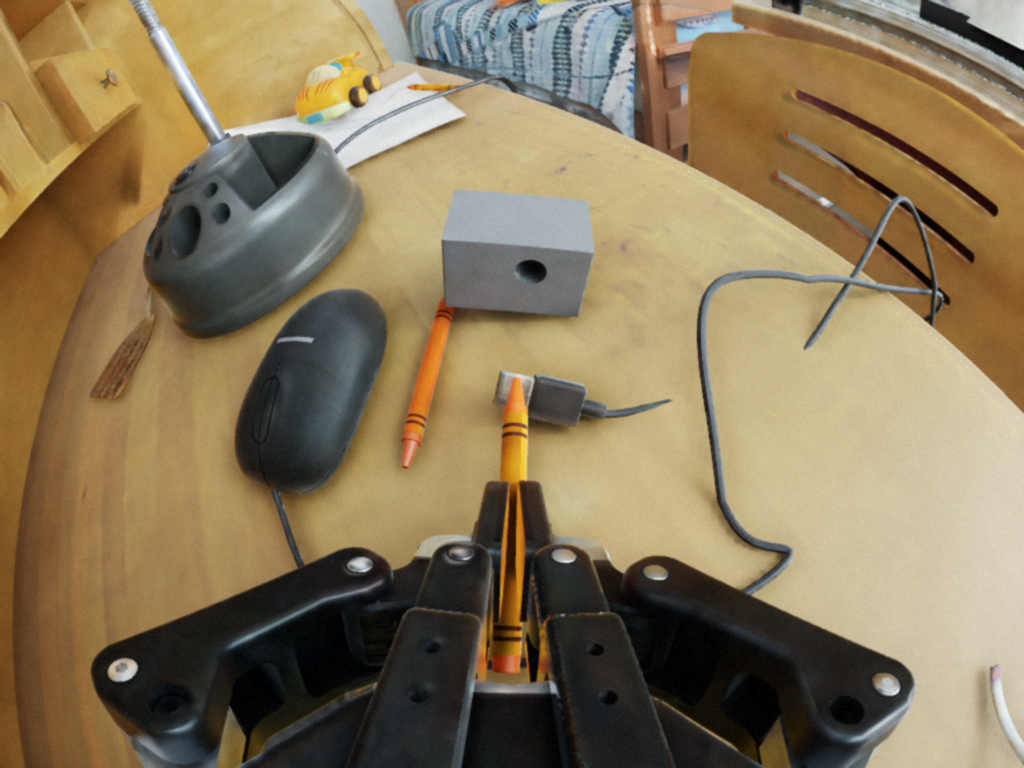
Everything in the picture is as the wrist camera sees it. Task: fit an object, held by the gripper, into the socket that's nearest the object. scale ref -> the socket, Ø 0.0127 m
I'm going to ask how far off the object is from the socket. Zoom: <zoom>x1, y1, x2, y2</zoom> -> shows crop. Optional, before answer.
<zoom>430, 230, 700, 500</zoom>
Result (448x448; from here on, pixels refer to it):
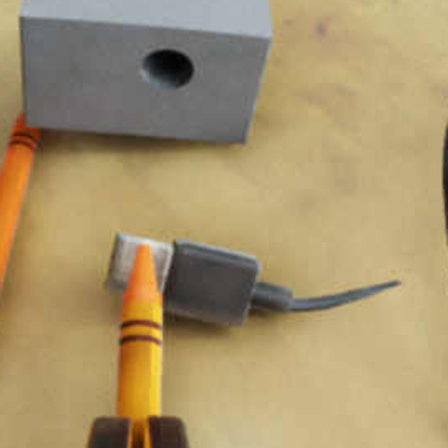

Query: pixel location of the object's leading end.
[143, 245]

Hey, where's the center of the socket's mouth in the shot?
[167, 70]

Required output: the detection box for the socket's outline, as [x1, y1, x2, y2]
[140, 49, 193, 89]

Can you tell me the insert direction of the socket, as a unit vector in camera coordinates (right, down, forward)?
[0.05, -0.82, 0.58]

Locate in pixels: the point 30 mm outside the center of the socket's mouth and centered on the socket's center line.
[164, 163]

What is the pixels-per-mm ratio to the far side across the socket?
3.1

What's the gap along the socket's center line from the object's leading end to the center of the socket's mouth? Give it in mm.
50.6 mm

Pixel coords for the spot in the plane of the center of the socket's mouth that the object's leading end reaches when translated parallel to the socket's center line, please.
[152, 75]

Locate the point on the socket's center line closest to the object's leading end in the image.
[161, 241]

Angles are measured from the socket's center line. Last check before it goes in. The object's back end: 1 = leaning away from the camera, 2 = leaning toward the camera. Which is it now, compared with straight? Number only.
1

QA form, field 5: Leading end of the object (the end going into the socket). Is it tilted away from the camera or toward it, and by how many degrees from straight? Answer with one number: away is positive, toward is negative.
-7°

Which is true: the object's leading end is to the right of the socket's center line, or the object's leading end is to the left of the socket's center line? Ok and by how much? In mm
Left, 3.4 mm

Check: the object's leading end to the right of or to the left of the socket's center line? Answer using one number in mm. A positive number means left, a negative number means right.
3.4

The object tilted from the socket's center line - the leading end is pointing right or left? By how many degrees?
Left, 1°

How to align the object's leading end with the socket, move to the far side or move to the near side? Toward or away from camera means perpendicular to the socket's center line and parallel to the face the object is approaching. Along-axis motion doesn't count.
Near side

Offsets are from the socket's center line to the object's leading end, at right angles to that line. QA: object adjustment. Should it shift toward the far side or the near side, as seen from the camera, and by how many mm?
Near side, 1.8 mm
